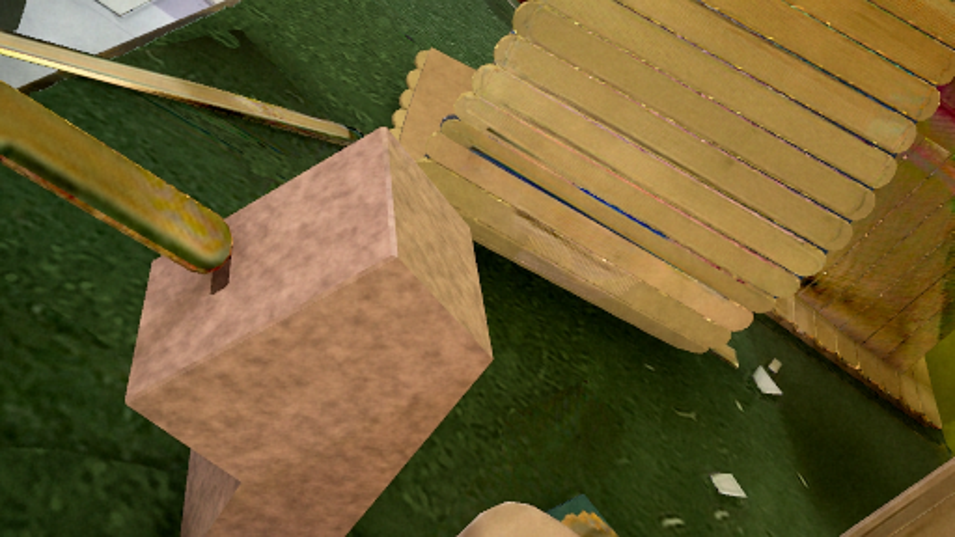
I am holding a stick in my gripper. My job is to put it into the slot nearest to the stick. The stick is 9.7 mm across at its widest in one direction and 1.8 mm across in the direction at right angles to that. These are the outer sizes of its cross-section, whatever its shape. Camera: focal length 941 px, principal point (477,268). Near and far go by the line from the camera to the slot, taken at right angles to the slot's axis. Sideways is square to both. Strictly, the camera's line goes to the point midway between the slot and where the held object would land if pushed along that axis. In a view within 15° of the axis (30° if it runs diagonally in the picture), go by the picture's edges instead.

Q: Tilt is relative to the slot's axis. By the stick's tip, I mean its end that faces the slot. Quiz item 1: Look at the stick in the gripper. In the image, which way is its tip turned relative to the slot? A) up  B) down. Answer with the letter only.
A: A
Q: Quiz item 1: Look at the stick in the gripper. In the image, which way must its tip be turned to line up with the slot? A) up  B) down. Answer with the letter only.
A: B
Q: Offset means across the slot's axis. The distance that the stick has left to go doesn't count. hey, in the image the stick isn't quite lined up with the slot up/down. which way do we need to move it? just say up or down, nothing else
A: down
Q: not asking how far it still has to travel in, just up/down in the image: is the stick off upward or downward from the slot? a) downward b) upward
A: b
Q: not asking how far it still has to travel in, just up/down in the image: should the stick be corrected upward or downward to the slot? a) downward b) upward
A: a
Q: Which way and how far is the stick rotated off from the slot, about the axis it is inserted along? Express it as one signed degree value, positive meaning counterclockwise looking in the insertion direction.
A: -27°
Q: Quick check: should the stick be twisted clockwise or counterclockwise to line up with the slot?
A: counterclockwise
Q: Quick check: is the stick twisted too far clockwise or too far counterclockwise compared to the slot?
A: clockwise
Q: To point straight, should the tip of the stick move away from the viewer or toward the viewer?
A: away
